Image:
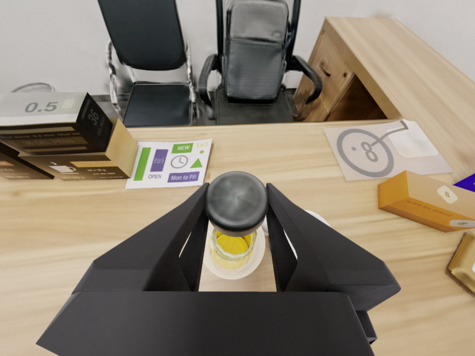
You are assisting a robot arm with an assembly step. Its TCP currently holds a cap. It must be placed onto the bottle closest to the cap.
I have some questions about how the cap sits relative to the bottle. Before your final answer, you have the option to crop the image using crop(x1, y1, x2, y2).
crop(160, 180, 300, 320)
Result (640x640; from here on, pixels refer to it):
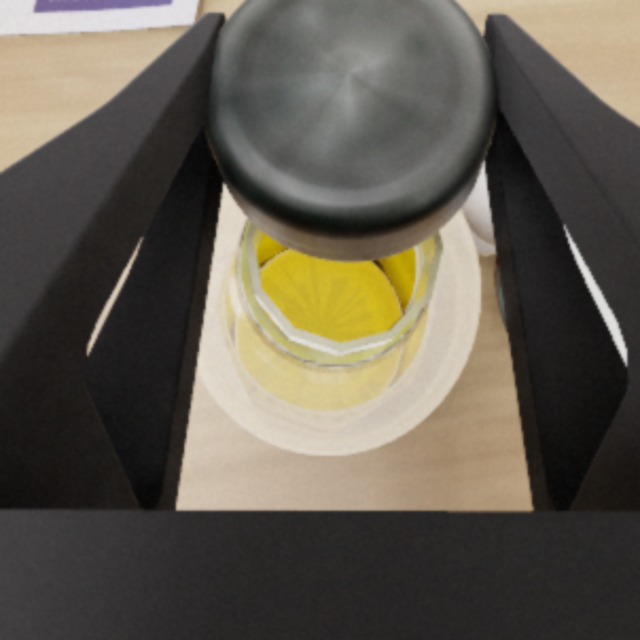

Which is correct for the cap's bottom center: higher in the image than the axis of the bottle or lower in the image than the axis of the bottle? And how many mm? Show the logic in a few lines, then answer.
Bottom at (350, 123), bottle at (344, 242)
Gap along the axis ≈ 29.3 mm
Pushed straight on, it lands at (341, 172)
Its miss has a component of 69.6 px toward the top of the picture
Scale that way ≈ 5.48 px/mm
Offset = 69.6 / 5.48 = 12.7 mm
So: 12.7 mm higher

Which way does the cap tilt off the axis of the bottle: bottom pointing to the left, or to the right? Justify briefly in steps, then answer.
Bottom at (350, 123)
10 mm back along its center line: (349, 97)
If it were straight, that would be at (354, 102)
The difference has a component of 4.6 px to the left
At about 6.93 px/mm, that's 4.6 / 6.93 = 0.7 mm
Its upper end leans asin(0.7 / 10) = 4° that way, so its bottom points to the right
So: Right

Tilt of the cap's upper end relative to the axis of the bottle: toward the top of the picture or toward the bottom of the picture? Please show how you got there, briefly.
Bottom at (350, 123)
10 mm back along its center line: (349, 97)
If it were straight, that would be at (354, 102)
The difference has a component of 4.2 px toward the top of the picture
At about 6.59 px/mm, that's 4.2 / 6.59 = 0.6 mm
Its upper end leans asin(0.6 / 10) = 3° that way, so its bottom points toward the bottom of the picture
So: Up
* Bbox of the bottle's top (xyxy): [246, 147, 442, 349]
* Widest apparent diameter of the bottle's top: 204 px
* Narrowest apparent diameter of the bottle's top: 195 px
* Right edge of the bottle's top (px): (442, 243)
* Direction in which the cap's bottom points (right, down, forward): [0.01, 0.52, 0.85]
